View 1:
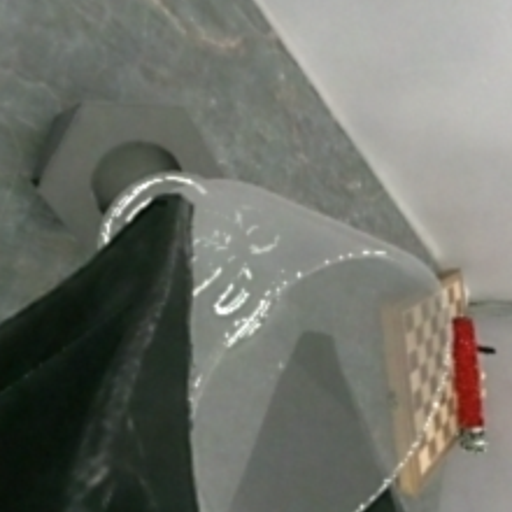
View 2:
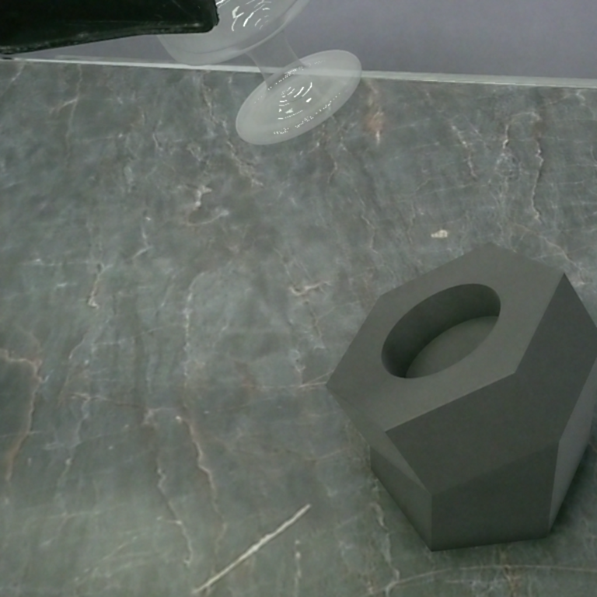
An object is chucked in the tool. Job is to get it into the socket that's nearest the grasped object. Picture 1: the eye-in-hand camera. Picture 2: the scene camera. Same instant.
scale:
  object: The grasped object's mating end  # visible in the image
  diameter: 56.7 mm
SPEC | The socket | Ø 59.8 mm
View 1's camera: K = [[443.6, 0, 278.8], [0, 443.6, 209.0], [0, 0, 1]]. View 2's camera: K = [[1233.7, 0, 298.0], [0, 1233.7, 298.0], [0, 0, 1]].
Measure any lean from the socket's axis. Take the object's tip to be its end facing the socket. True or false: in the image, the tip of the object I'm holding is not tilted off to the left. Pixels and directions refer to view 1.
False
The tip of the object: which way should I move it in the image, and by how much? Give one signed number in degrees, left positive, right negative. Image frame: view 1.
-6°
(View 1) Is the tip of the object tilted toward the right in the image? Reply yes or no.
no
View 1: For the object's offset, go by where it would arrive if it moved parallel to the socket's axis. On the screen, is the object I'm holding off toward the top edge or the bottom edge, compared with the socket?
top
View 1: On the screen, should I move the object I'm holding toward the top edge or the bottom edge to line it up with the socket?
bottom
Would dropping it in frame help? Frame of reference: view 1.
Yes
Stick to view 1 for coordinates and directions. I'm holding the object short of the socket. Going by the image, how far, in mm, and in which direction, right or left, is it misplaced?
3 mm, left
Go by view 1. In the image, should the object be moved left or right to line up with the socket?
Right
